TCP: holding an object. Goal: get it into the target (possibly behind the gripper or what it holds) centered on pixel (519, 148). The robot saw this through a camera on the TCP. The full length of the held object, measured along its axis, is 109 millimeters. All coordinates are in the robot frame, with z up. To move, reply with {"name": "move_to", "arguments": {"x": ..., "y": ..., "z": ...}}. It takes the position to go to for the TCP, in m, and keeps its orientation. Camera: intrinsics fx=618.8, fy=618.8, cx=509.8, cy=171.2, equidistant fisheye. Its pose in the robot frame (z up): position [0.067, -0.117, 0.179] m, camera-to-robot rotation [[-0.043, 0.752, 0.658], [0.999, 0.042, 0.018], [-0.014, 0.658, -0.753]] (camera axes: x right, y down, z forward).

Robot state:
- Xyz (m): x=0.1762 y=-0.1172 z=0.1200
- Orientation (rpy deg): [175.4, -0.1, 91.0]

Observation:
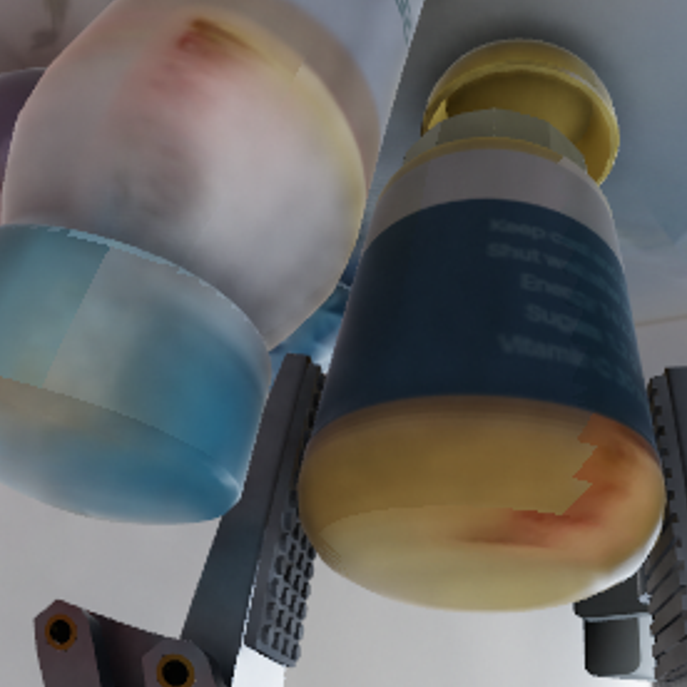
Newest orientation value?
[175.4, -0.1, 91.0]
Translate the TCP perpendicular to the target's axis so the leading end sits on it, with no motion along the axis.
{"name": "move_to", "arguments": {"x": 0.1756, "y": -0.1103, "z": 0.1200}}
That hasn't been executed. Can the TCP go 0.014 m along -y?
{"name": "move_to", "arguments": {"x": 0.1762, "y": -0.1312, "z": 0.1200}}
